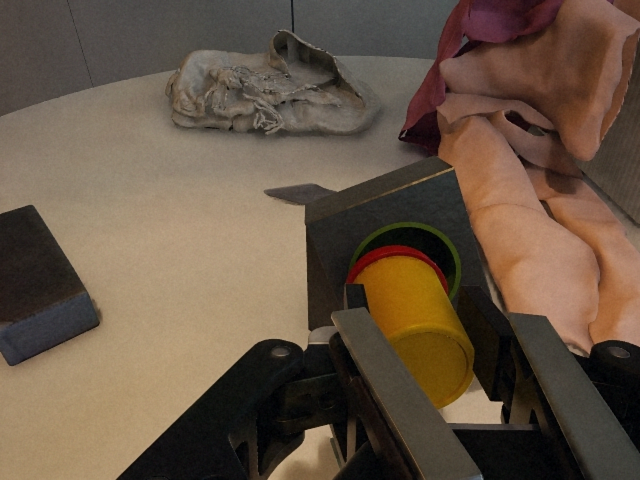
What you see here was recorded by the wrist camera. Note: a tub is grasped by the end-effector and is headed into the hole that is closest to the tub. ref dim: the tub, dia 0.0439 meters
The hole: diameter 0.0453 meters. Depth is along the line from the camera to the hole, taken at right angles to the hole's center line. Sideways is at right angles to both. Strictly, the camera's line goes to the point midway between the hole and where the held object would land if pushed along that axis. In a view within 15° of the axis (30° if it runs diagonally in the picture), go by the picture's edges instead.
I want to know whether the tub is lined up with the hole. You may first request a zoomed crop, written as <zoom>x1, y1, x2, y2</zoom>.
<zoom>250, 160, 500, 410</zoom>
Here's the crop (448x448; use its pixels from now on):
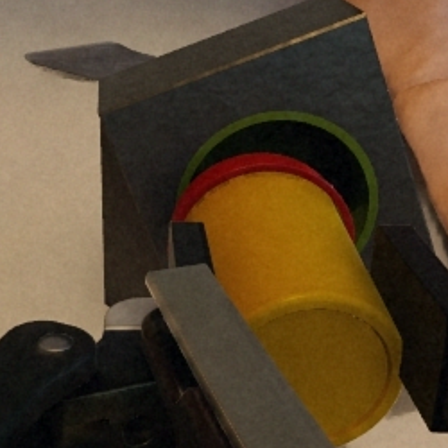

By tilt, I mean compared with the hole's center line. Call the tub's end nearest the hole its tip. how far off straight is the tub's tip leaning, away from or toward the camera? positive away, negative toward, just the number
-3.6°

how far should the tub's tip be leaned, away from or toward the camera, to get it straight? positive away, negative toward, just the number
+3.6°

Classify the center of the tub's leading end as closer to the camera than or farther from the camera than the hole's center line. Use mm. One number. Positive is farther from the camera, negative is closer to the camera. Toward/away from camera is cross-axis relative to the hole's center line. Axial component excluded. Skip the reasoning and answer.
2.3

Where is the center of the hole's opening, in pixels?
(276, 208)

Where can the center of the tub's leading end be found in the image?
(254, 230)

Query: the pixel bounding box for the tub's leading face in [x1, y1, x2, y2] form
[168, 151, 339, 303]

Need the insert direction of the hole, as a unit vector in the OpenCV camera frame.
[-0.02, -0.32, 0.95]

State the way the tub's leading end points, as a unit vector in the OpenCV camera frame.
[-0.03, -0.38, 0.92]

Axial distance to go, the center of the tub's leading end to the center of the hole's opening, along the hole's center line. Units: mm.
1.9 mm

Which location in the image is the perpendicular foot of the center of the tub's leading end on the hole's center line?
(278, 211)

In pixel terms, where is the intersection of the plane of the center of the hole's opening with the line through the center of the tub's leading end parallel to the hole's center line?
(253, 227)
